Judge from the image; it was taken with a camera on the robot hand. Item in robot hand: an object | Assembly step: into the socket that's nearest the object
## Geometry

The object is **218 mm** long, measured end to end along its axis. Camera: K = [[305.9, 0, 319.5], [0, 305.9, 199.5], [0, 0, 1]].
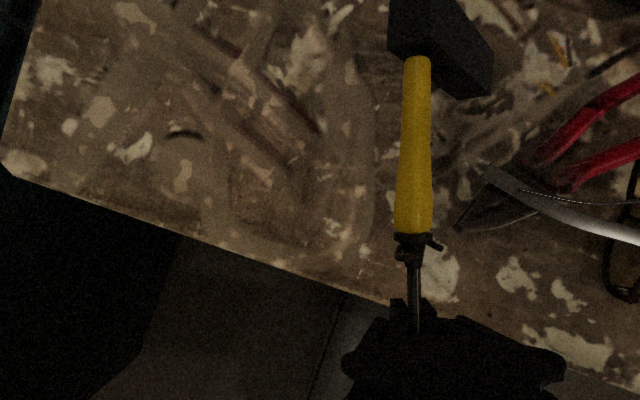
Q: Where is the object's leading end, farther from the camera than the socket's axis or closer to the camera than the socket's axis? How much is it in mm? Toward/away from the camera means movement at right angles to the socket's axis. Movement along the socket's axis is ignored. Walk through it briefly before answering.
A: Leading end at (417, 59), socket at (418, 52)
Gap along the axis ≈ 4.1 mm
Pushed straight in, it lands at (418, 52)
Its miss has a component of 0.1 px farther from the camera
Scale that way ≈ 0.85 px/mm
Offset = 0.1 / 0.85 = 0.1 mm
Answer: 0.1 mm farther
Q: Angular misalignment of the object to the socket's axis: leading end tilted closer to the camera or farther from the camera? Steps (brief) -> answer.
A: If it were straight, the object would be seen about 67° from end-on
It's seen about 70° from end-on
Its back end leans 70 - 67 = 3° farther from the camera, so its leading end points closer to the camera
Answer: closer
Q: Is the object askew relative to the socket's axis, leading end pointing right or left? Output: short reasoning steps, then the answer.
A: Leading end at (417, 59)
50 mm back along its center line: (415, 152)
If it were straight, that would be at (410, 151)
The difference has a component of 4.9 px right
At about 1.88 px/mm, that's 4.9 / 1.88 = 2.6 mm
Its back end leans asin(2.6 / 50) = 3° that way, so its leading end points left
Answer: left
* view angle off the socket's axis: 65 deg
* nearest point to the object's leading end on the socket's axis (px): (417, 59)
